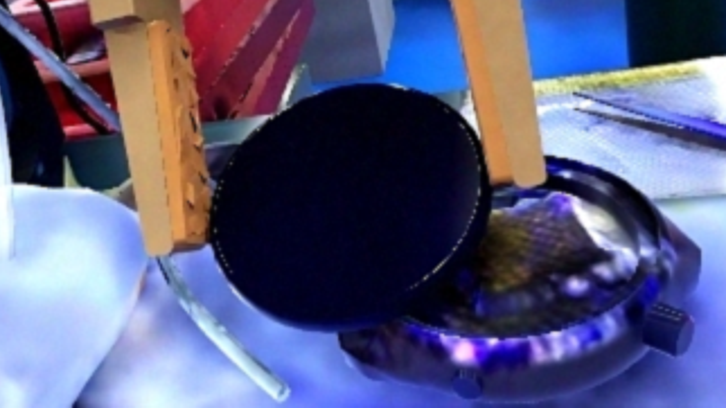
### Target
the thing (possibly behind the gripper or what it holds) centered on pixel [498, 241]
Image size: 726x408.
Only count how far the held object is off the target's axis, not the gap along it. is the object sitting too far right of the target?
no

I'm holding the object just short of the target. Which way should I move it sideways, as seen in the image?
Right.

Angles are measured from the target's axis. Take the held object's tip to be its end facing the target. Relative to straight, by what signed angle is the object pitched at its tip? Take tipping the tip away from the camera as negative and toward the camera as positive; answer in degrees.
-21°

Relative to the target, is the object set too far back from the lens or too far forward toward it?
Too far back from the lens, 5 mm.

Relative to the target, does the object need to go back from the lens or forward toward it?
Forward toward the lens, 5 mm.
